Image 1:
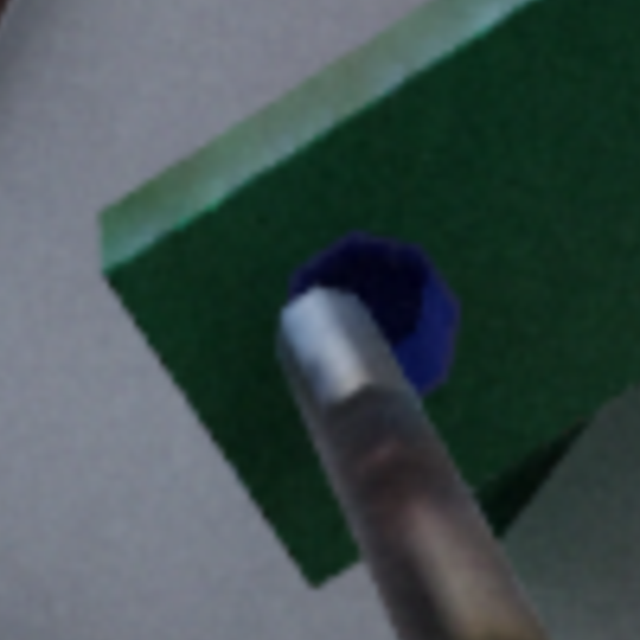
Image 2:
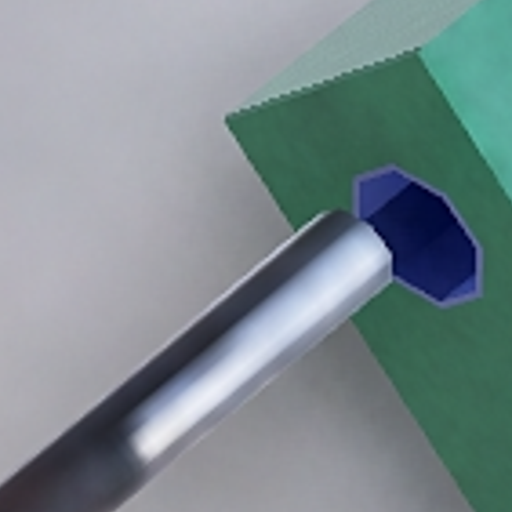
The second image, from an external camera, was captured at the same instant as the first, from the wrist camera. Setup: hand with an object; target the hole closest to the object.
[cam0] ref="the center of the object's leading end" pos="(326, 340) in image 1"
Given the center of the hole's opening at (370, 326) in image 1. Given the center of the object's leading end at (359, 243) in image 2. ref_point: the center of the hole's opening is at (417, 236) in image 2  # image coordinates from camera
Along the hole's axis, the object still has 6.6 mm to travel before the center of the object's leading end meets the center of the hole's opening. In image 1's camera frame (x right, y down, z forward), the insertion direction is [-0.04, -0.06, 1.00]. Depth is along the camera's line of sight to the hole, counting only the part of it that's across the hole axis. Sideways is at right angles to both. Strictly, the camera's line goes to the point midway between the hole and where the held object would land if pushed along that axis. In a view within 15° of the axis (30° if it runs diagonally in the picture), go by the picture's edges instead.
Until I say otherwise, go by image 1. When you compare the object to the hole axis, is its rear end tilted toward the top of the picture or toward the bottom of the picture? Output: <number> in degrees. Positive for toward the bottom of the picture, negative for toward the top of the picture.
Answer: 1
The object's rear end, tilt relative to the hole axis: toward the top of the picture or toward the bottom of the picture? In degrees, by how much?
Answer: down, 1°
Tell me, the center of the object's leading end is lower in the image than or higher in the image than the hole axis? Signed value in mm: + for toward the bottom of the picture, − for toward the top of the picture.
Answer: -0.4
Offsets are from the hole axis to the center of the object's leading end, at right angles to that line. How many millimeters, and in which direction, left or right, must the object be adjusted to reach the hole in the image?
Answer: 3.9 mm, right
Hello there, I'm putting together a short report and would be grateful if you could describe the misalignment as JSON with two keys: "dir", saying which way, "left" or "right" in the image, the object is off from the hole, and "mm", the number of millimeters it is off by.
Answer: {"dir": "left", "mm": 3.9}
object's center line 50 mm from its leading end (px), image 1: (425, 541)
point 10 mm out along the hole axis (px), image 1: (383, 354)
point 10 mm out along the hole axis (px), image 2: (336, 302)
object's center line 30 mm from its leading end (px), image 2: (105, 455)
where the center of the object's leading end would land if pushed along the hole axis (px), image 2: (413, 200)
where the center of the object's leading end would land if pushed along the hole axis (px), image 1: (319, 322)
